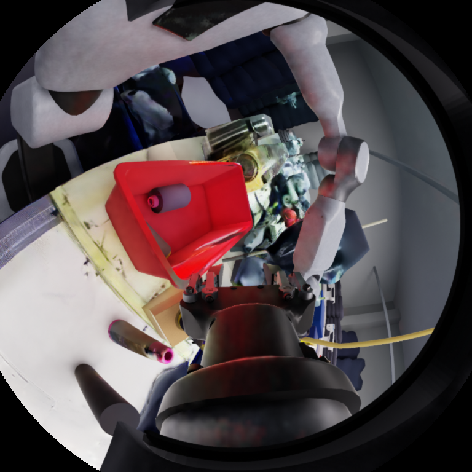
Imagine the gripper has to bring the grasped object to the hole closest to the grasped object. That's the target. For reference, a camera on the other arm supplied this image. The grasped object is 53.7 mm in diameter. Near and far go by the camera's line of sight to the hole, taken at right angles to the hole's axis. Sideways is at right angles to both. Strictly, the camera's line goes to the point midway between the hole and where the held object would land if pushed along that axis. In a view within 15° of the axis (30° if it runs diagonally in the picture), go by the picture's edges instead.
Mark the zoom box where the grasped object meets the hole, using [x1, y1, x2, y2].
[130, 280, 230, 380]
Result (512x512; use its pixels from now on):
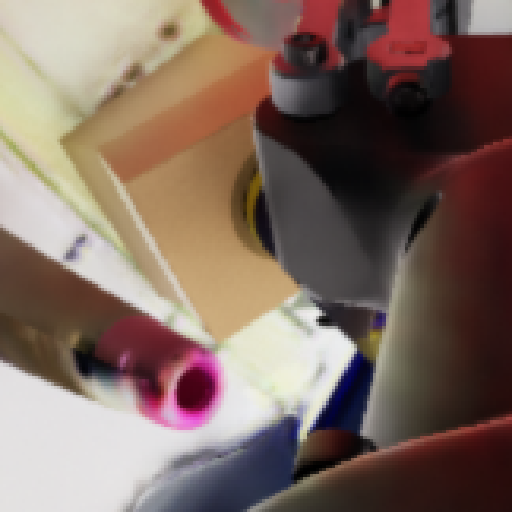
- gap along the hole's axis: 7.0 mm
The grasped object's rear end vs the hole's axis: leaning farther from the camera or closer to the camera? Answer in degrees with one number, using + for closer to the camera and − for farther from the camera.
+10
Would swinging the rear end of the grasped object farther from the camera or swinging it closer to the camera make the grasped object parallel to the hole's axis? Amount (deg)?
10° farther
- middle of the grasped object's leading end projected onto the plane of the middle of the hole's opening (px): [298, 195]
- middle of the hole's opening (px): [300, 194]
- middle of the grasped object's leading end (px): [307, 202]
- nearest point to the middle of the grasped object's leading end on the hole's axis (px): [308, 201]
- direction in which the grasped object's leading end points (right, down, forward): [-0.56, 0.02, 0.82]
